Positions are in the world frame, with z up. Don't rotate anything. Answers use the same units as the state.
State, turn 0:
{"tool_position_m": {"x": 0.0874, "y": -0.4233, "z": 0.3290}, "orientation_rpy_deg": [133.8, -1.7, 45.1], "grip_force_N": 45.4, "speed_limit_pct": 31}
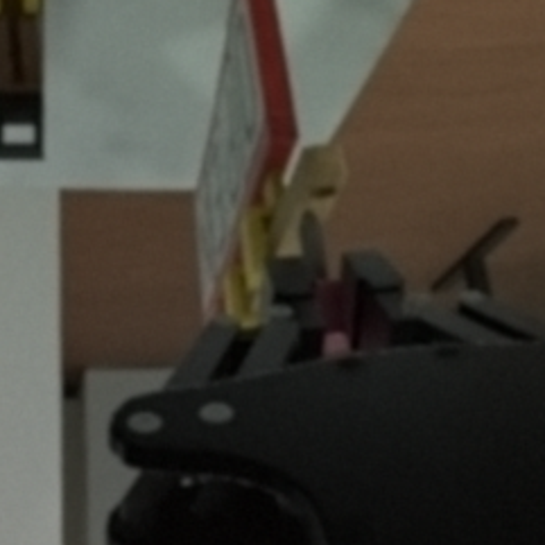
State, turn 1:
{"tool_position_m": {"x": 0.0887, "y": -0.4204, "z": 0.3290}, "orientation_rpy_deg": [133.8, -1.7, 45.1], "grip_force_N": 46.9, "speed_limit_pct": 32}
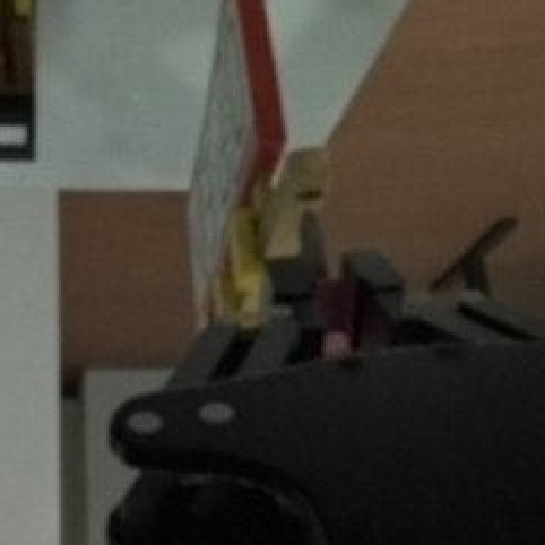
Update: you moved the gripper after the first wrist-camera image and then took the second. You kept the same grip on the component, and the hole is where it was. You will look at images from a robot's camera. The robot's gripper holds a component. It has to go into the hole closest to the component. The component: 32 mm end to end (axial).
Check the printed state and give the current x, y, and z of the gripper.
{"x": 0.0887, "y": -0.4204, "z": 0.3290}
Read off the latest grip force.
46.9 N
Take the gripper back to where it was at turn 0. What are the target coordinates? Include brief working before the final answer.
Now at {"x": 0.0887, "y": -0.4204, "z": 0.3290}
Move by {"x": -0.0013, "y": -0.0029, "z": 0.0000}
x: 0.0887 - 0.0013 = 0.0874
y: -0.4204 - 0.0029 = -0.4233
z: 0.3290 + 0.0000 = 0.3290
Answer: {"x": 0.0874, "y": -0.4233, "z": 0.3290}
